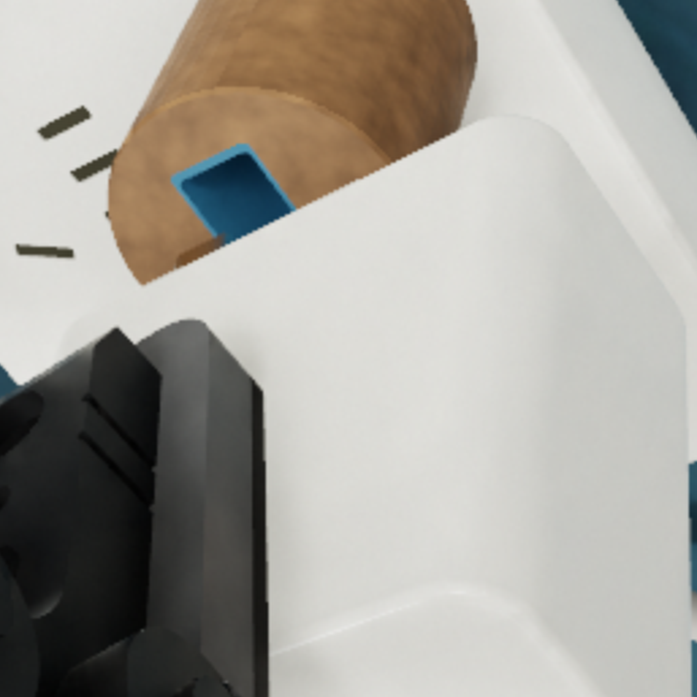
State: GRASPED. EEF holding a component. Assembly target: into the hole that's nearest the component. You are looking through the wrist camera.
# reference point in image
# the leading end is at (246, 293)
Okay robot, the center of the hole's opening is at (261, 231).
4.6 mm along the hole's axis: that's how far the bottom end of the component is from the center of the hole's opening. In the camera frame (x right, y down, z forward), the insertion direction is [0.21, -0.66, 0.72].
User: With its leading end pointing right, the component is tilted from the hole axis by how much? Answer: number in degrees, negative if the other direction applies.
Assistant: -4
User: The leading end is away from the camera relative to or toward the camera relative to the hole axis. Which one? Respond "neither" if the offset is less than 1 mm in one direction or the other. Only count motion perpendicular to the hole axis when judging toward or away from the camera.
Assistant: away
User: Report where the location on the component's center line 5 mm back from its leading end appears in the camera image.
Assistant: (237, 326)
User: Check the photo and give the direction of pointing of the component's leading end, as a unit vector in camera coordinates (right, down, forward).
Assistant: [0.14, -0.68, 0.72]
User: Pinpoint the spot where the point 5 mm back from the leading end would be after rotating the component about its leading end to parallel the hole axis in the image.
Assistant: (233, 325)
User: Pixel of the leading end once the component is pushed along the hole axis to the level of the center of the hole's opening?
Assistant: (257, 265)
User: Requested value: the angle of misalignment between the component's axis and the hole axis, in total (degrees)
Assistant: 5°
